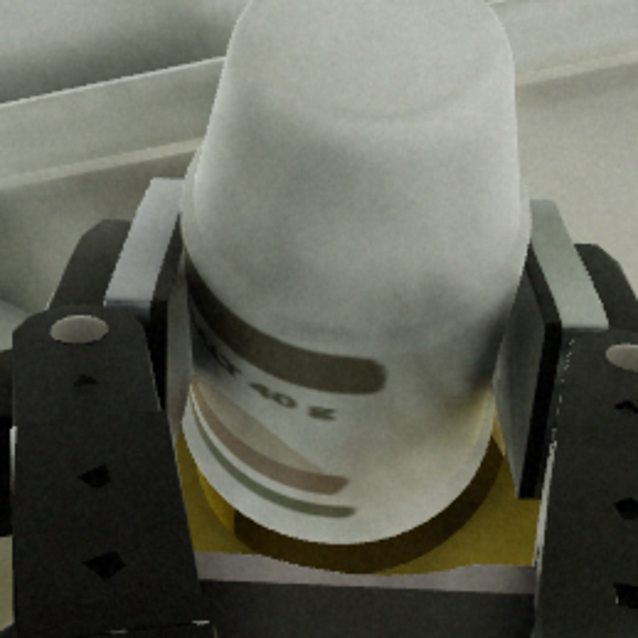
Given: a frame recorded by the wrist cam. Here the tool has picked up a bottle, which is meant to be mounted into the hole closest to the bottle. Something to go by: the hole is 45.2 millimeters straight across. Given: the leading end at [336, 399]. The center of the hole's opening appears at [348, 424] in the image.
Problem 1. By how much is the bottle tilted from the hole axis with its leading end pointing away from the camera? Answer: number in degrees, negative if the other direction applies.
3
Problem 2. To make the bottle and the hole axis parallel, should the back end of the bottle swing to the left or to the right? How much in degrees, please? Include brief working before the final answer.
Leading end at [336, 399]
50 mm back along its center line: [359, 166]
If it were straight, that would be at [265, 168]
The difference has a component of 90.2 px to the right
At about 9.33 px/mm, that's 90.2 / 9.33 = 9.7 mm
Its back end leans asin(9.7 / 50) = 11° that way, so its leading end points to the left
Answer: left, 11°
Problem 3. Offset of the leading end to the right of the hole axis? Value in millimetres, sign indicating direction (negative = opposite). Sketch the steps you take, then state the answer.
Leading end at [336, 399], hole at [348, 424]
Gap along the axis ≈ 7.2 mm
Pushed straight in, it lands at [343, 424]
Its miss has a component of 4.1 px to the left
Scale that way ≈ 6.95 px/mm
Offset = 4.1 / 6.95 = 0.6 mm
Answer: -0.6
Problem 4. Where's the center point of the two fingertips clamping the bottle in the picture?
[347, 240]
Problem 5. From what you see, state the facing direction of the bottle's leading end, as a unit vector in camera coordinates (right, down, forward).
[-0.03, 0.60, 0.80]
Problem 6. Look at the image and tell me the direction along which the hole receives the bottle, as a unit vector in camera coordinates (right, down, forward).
[0.17, 0.60, 0.78]
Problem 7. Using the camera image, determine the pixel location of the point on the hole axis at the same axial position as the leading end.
[340, 399]
